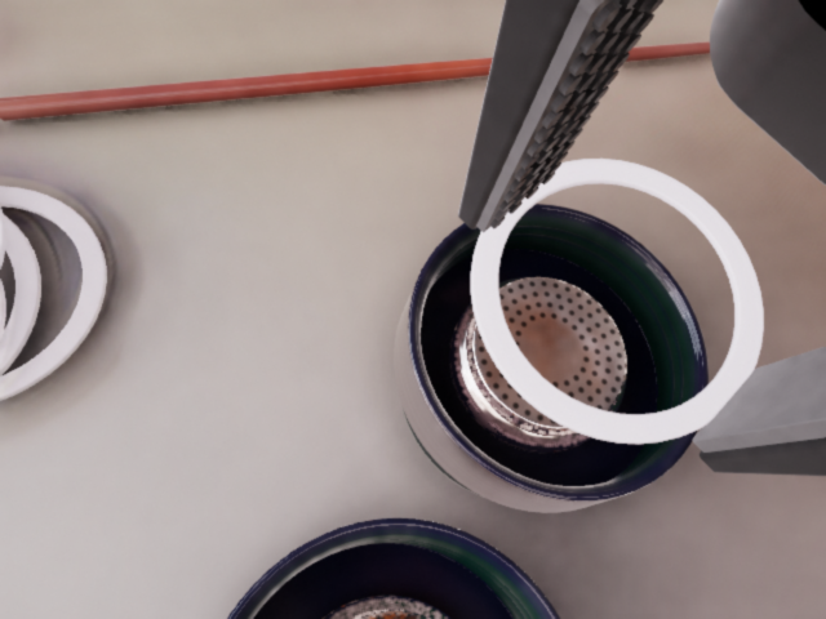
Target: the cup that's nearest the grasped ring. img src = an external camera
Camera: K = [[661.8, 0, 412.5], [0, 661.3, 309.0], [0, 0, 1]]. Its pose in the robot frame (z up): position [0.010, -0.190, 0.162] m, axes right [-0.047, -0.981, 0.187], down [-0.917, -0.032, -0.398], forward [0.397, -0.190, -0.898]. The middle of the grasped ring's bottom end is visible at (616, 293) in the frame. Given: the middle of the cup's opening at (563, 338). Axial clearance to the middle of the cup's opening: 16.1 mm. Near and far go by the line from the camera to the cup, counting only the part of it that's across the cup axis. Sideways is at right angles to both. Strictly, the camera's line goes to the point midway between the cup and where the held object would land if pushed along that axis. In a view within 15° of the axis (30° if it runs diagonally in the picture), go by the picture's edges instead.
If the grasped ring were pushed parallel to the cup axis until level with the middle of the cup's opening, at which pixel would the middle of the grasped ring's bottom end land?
(582, 324)
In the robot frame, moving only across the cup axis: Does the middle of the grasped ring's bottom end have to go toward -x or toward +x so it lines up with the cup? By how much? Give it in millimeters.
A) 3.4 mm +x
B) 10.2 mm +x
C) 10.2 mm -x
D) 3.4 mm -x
D
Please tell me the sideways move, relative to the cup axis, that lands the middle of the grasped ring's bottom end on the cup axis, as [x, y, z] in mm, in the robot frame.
[-3.4, 4.9, 0.0]
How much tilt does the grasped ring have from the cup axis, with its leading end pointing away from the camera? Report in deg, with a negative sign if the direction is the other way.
7
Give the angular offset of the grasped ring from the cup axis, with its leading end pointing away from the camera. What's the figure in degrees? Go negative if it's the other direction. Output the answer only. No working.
7
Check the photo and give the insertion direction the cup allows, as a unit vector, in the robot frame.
[0.00, 0.00, -1.00]
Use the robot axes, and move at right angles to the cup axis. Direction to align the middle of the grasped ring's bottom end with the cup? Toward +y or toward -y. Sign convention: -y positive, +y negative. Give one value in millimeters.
-4.9
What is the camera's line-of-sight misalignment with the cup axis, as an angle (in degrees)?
32 deg
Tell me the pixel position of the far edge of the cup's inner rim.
(651, 258)
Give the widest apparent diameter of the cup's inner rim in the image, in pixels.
306 px
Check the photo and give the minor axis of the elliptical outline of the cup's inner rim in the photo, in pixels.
258 px
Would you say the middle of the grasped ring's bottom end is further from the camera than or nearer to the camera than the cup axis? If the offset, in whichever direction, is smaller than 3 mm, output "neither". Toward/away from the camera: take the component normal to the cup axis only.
Further
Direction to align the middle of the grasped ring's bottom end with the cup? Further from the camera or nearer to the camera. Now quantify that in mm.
Nearer, 5.9 mm
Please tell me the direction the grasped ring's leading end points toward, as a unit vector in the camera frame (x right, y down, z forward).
[-0.11, 0.32, 0.94]
